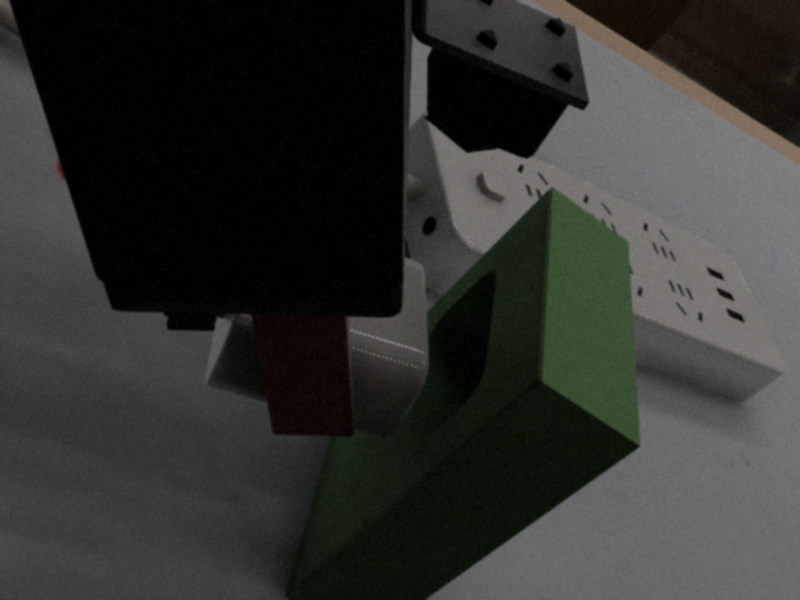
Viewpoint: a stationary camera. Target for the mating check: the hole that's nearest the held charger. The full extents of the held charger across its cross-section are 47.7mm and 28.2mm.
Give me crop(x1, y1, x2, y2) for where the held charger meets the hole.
crop(200, 210, 590, 600)
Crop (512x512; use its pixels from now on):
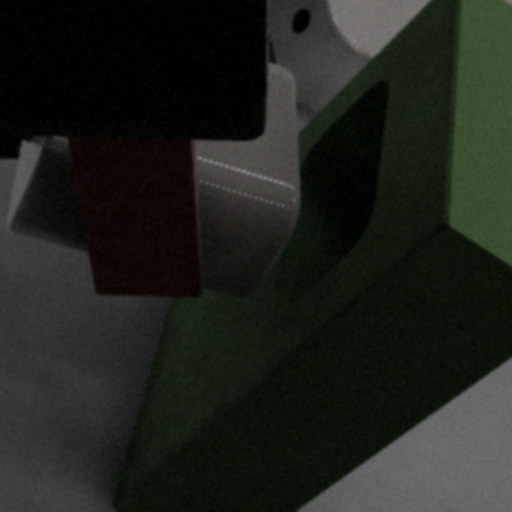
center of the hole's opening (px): (332, 190)
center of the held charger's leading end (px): (273, 182)
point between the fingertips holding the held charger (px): (162, 166)
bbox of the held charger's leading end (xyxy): [246, 60, 306, 313]
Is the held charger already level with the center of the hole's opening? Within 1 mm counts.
no
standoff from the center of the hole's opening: 10.0 mm
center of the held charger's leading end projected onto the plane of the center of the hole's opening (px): (313, 207)
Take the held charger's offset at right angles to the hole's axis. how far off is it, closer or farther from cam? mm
farther, 3.9 mm
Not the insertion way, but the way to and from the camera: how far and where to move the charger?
3.9 mm closer to the camera
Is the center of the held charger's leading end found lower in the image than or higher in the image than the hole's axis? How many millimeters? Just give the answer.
lower, 4.9 mm
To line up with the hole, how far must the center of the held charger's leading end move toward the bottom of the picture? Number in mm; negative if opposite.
-4.9
